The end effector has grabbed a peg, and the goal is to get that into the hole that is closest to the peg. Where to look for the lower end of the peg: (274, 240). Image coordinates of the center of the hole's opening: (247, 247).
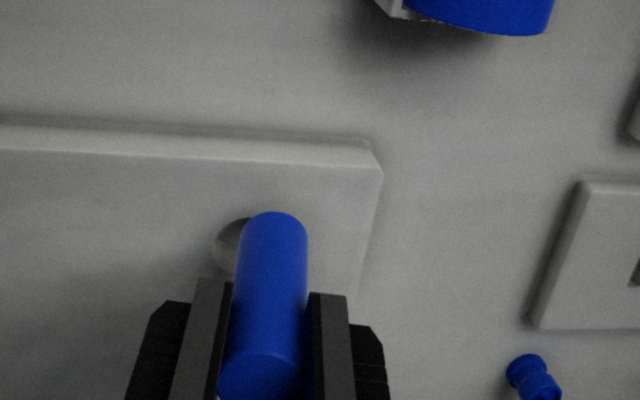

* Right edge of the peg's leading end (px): (307, 234)
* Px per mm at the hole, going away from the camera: 3.3
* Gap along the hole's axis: 11.5 mm
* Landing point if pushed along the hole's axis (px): (266, 214)
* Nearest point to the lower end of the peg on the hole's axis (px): (254, 274)

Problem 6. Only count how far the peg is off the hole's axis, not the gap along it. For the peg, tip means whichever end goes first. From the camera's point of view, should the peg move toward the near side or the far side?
Toward the far side.

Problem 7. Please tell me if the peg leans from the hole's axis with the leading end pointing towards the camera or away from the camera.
Away

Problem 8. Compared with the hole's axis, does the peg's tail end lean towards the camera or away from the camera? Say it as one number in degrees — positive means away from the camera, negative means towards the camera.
-5.0

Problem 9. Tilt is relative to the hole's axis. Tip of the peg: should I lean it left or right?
Left.

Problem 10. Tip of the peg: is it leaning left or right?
Right.
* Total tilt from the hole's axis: 12.8°
